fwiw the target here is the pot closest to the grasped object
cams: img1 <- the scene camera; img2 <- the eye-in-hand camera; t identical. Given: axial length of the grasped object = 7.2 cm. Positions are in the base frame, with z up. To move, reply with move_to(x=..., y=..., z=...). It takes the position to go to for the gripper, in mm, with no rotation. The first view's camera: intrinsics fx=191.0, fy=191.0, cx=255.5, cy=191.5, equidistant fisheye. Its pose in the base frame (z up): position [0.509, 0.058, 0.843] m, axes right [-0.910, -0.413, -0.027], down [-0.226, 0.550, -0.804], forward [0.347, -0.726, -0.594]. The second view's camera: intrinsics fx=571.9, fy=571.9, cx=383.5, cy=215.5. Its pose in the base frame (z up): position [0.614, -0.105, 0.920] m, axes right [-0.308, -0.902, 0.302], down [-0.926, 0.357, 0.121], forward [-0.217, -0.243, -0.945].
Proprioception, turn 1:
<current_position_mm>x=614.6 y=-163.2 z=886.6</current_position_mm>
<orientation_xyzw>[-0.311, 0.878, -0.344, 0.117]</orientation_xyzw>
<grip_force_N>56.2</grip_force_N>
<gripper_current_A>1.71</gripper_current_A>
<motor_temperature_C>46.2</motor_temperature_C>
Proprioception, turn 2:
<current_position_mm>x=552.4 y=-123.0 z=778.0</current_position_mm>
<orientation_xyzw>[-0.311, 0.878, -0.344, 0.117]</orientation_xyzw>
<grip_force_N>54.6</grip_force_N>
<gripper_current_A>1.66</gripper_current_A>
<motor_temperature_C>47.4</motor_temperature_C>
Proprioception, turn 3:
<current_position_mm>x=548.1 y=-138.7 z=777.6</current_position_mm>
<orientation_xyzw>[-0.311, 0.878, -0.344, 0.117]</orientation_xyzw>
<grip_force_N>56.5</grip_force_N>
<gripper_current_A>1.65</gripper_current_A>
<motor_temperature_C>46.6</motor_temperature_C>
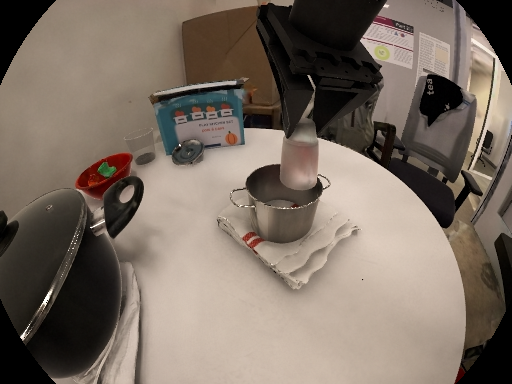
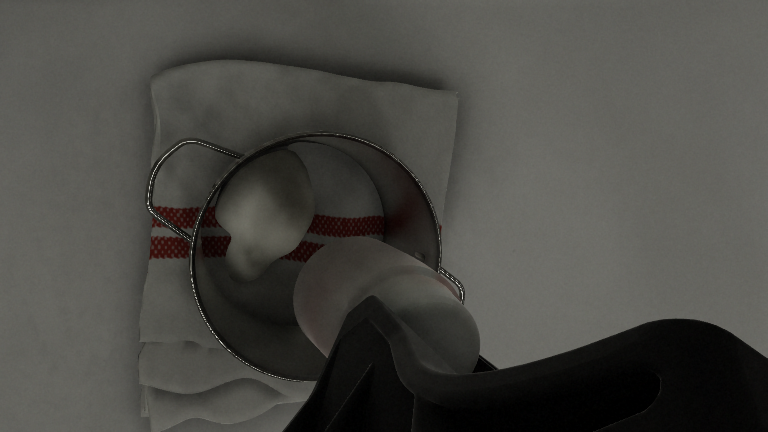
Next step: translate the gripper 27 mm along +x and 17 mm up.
move_to(x=575.1, y=-138.7, z=794.6)
